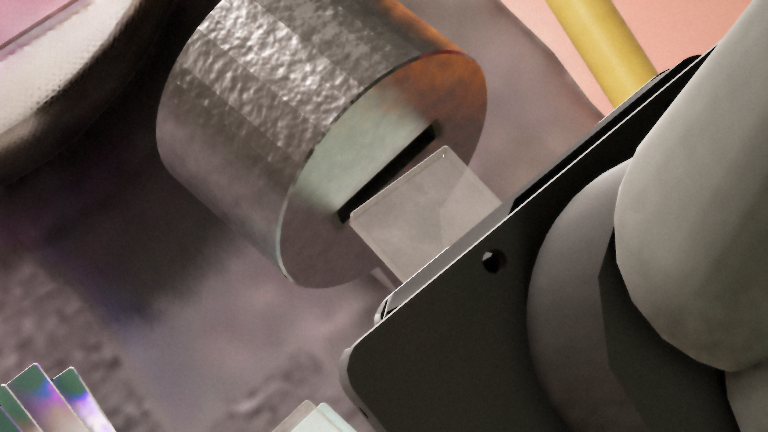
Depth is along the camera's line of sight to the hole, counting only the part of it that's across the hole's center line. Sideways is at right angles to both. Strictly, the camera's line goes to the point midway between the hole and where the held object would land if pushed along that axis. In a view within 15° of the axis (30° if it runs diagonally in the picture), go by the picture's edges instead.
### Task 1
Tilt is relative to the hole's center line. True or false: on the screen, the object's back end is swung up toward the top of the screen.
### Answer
False
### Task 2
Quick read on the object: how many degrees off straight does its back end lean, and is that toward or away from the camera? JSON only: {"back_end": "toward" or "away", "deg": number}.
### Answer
{"back_end": "away", "deg": 10}
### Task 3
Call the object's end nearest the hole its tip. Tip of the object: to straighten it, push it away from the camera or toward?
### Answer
Away
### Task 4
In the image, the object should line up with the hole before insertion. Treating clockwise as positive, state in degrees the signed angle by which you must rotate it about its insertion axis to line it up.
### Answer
-9°
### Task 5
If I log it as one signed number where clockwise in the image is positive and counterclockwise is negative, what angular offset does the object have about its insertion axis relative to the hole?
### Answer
9°
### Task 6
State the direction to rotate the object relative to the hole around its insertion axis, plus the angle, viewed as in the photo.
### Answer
counterclockwise, 9°
